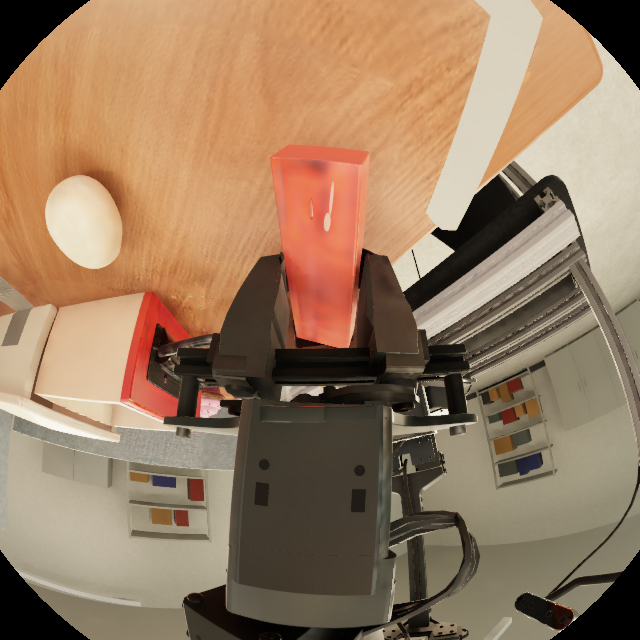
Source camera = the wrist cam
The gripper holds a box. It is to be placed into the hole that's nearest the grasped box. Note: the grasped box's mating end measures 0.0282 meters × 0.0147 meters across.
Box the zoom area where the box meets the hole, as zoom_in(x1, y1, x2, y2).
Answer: zoom_in(250, 90, 560, 400)
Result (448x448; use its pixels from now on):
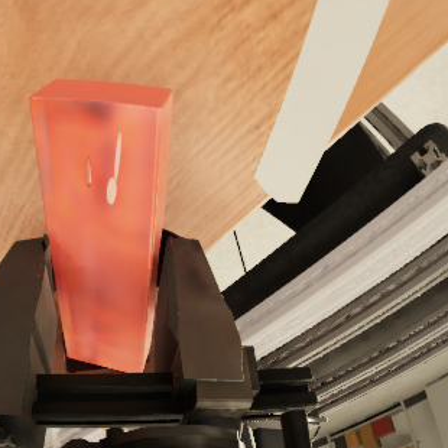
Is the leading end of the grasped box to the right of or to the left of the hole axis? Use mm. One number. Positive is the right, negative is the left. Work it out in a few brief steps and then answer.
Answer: Leading end at (109, 351), hole at (104, 347)
Gap along the axis ≈ 1.4 mm
Pushed straight in, it lands at (109, 353)
Its miss has a component of 4.4 px to the right
Scale that way ≈ 2.71 px/mm
Offset = 4.4 / 2.71 = 1.6 mm
Final answer: 1.6
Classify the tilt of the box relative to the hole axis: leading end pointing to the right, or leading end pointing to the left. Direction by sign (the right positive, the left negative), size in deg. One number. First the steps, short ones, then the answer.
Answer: Leading end at (109, 351)
50 mm back along its center line: (110, 245)
If it were straight, that would be at (111, 260)
The difference has a component of 1.4 px to the left
At about 3.82 px/mm, that's 1.4 / 3.82 = 0.4 mm
Its back end leans asin(0.4 / 50) = 0° that way
Final answer: 0
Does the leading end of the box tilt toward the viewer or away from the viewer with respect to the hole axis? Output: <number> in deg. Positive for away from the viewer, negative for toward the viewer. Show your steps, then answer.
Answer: Leading end at (109, 351)
50 mm back along its center line: (110, 245)
If it were straight, that would be at (111, 260)
The difference has a component of 15.9 px away from the viewer
At about 2.8 px/mm, that's 15.9 / 2.8 = 5.7 mm
Its back end leans asin(5.7 / 50) = 7° that way, so its leading end points toward the viewer
Final answer: -7
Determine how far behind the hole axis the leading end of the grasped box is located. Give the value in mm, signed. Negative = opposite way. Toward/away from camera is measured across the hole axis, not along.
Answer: -2.7
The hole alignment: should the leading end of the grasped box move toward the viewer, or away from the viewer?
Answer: Away
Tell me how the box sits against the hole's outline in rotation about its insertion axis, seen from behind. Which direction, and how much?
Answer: Clockwise, 25 degrees
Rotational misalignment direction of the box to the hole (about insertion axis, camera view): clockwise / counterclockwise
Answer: clockwise
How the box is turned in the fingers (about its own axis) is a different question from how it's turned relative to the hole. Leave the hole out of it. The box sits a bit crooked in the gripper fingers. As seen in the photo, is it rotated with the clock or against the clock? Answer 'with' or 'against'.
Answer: with
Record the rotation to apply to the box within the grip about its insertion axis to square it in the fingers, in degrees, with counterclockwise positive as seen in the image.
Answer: +18°
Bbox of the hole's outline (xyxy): [61, 322, 150, 373]
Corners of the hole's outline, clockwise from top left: (61, 332), (141, 322), (150, 362), (65, 373)
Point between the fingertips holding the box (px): (105, 252)
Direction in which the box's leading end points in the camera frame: [0.01, 0.61, 0.80]
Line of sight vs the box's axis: 34°
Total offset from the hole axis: 3.1 mm
